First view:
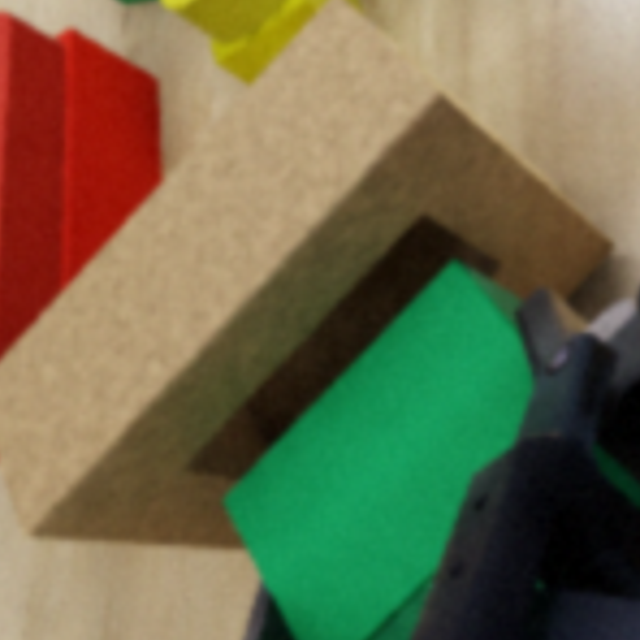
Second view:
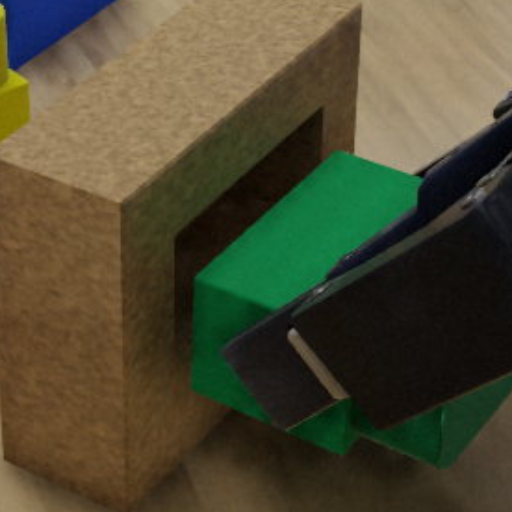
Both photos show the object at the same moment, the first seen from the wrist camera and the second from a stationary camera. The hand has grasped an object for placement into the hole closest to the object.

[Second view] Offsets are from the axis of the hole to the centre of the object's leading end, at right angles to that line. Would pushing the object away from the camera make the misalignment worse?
Yes
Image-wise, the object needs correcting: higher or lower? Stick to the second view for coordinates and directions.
Higher
